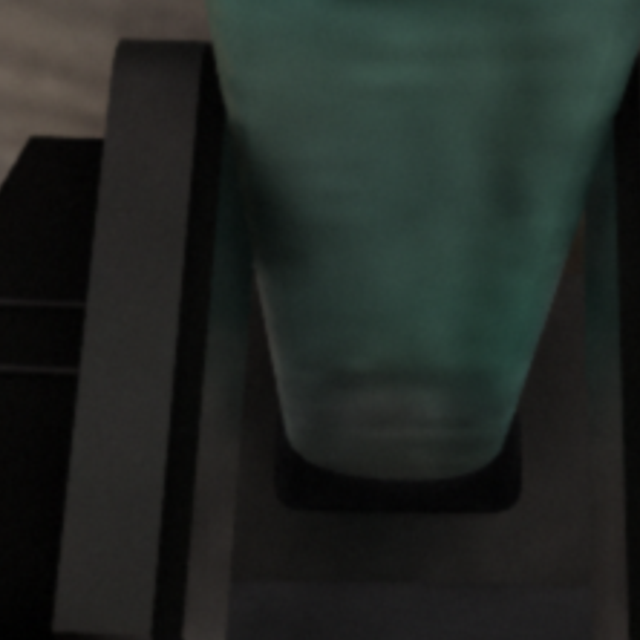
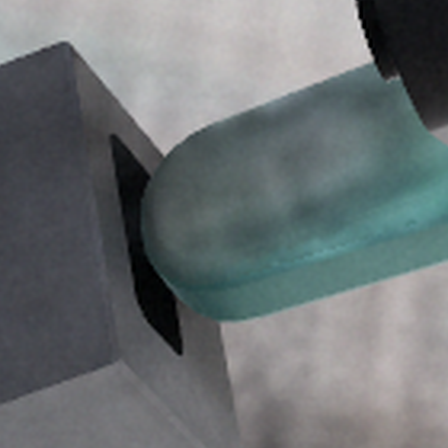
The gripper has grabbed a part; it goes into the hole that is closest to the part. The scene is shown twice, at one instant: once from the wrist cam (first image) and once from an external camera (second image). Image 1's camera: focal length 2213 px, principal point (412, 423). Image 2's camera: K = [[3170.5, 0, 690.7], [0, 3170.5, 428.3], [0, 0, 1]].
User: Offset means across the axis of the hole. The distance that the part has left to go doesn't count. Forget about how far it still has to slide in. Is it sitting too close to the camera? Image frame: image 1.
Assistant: No
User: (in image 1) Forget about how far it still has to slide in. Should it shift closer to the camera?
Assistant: Yes
